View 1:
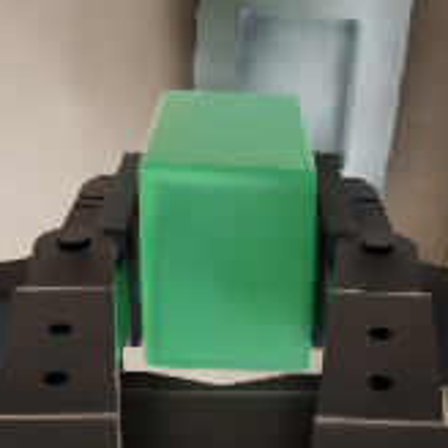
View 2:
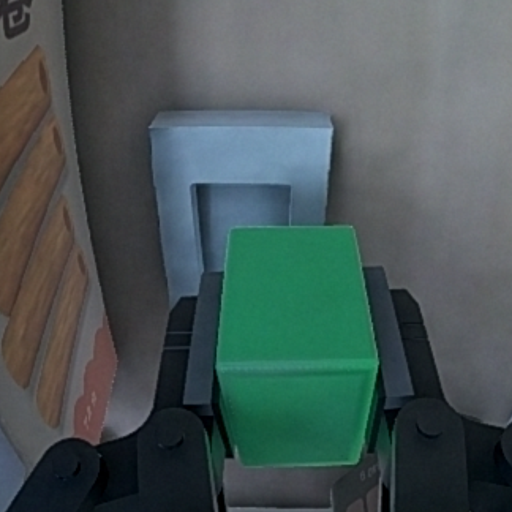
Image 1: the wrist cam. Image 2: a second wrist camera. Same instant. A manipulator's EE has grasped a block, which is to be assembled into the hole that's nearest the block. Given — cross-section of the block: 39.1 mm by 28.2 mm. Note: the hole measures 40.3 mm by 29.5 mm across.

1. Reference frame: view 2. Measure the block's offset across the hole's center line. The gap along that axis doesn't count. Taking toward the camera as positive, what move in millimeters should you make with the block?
-7.5 mm
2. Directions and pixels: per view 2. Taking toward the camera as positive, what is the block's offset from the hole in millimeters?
7.5 mm
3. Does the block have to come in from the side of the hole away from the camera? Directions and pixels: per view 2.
No
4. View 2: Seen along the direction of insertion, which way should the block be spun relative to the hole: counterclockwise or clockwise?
It should be spun clockwise.
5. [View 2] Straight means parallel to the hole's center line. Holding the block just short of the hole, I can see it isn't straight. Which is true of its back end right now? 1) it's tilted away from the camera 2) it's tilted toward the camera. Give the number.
1
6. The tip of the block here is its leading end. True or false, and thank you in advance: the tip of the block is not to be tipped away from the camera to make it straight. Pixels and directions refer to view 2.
False
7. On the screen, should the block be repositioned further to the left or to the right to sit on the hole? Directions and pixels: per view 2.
It should be repositioned further to the left.
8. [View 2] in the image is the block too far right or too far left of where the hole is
too far right
